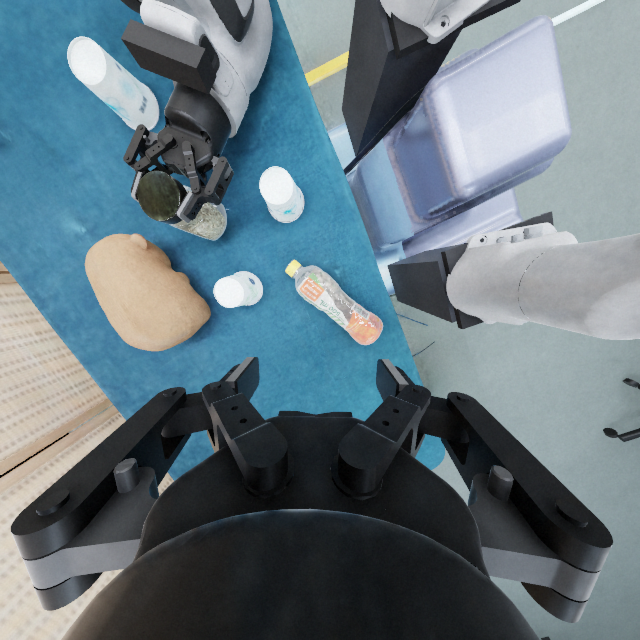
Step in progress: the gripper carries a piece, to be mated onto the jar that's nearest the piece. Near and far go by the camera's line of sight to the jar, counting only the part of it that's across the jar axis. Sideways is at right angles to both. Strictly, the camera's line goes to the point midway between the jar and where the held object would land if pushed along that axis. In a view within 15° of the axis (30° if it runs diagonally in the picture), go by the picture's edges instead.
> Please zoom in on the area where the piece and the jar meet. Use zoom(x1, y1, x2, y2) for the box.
zoom(130, 150, 230, 250)
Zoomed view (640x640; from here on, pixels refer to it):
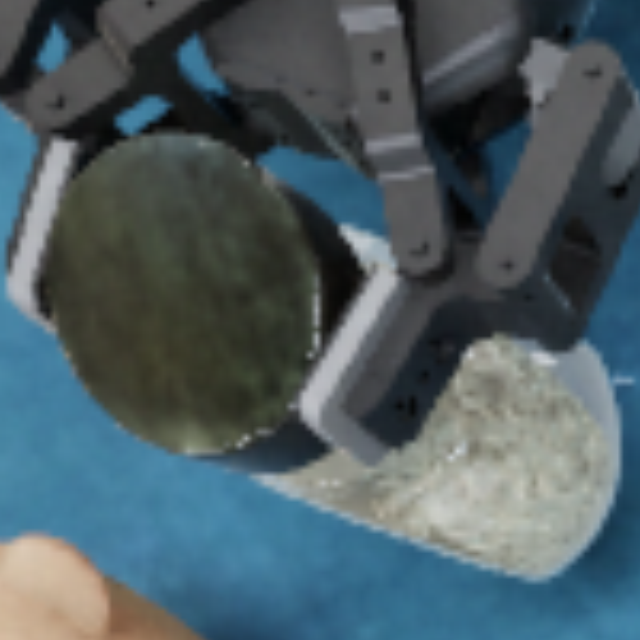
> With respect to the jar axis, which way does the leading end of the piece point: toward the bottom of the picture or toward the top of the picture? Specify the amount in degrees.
0°
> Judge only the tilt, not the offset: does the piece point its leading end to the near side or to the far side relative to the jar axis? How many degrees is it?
5° to the near side
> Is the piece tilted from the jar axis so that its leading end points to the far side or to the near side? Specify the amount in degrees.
5° to the near side
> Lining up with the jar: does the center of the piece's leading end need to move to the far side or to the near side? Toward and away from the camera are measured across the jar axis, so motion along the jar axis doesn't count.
near side
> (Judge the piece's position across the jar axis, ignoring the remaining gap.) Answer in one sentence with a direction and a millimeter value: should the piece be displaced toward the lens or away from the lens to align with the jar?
It should be displaced 4.8 mm toward the lens.
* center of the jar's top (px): (292, 359)
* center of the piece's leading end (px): (247, 326)
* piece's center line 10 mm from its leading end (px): (210, 309)
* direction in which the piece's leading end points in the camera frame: [0.09, -0.19, 0.98]
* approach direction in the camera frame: [0.01, -0.23, 0.97]
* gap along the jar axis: 9.3 mm
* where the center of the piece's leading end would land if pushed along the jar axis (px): (275, 339)
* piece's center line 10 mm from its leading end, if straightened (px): (214, 311)
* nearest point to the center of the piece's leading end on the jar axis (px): (264, 347)
